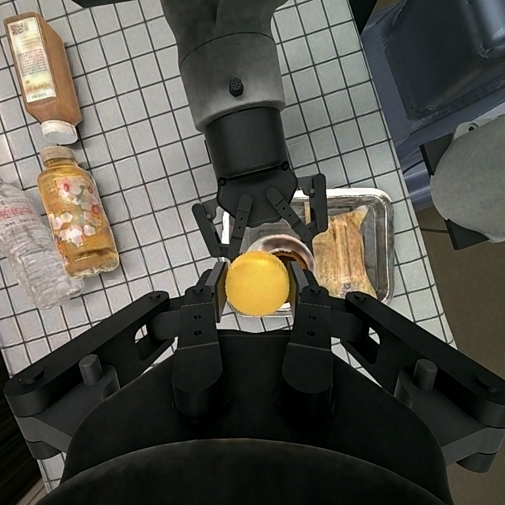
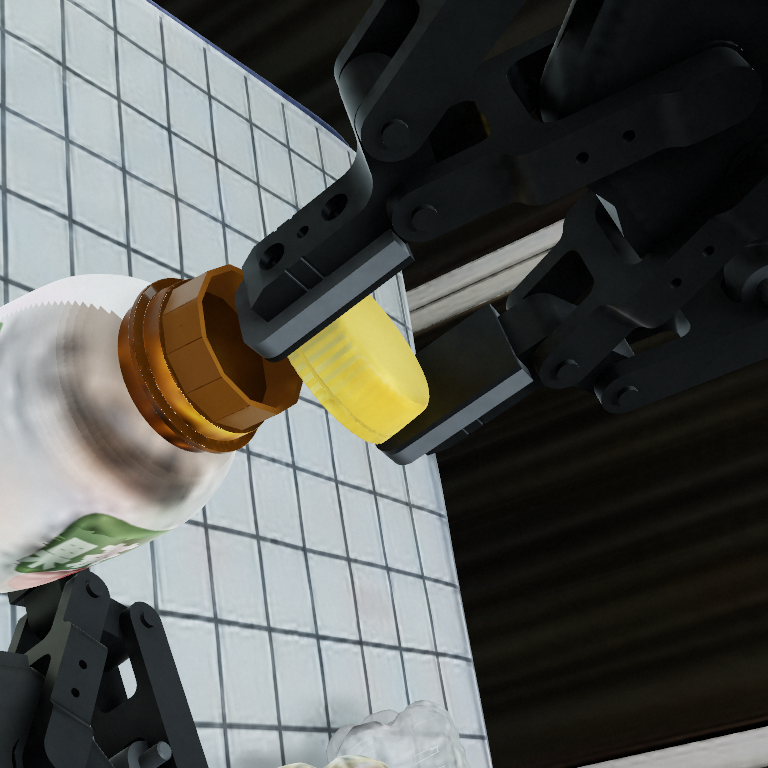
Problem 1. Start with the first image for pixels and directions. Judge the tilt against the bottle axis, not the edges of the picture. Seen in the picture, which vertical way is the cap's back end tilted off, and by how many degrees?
Down, 18°
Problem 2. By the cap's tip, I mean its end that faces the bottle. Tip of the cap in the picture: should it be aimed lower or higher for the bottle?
lower
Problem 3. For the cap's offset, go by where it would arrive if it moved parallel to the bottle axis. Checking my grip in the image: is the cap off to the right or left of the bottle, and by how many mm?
Left, 17.4 mm
